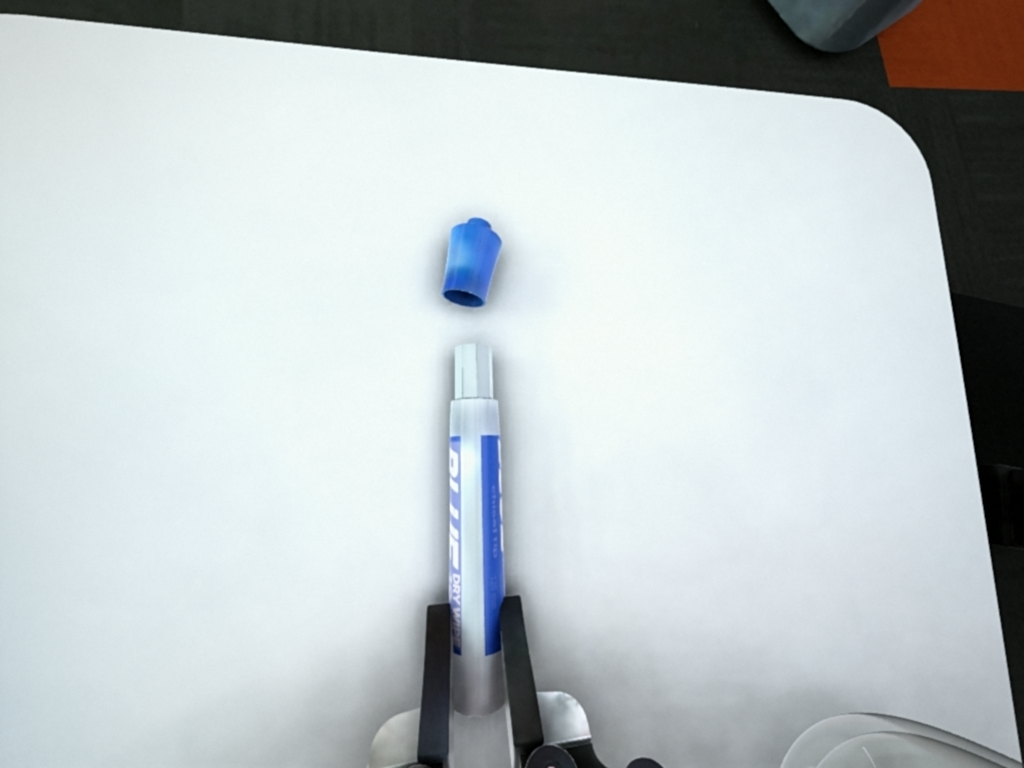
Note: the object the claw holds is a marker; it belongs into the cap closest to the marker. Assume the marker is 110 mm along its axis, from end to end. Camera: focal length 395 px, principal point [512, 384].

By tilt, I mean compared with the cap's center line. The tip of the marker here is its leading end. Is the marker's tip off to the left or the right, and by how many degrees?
The left, 12°

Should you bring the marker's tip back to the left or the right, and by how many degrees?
The right, 12°

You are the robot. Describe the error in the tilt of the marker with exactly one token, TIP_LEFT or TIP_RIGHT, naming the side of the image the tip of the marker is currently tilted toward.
TIP_LEFT

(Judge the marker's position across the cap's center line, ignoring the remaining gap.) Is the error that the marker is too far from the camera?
Yes

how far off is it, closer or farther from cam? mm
farther, 2 mm

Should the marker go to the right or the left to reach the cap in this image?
The left

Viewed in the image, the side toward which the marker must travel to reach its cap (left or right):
Left
